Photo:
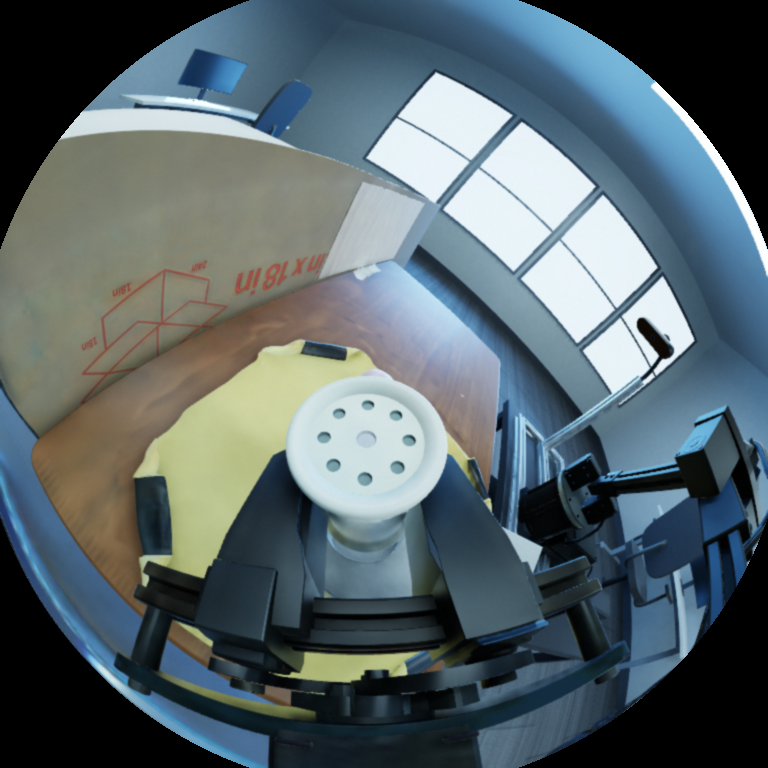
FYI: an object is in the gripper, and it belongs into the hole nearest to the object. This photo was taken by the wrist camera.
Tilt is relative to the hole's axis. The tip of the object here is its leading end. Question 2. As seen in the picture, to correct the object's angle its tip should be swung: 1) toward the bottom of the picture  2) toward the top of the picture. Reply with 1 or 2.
2

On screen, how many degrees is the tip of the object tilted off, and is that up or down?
2°, down
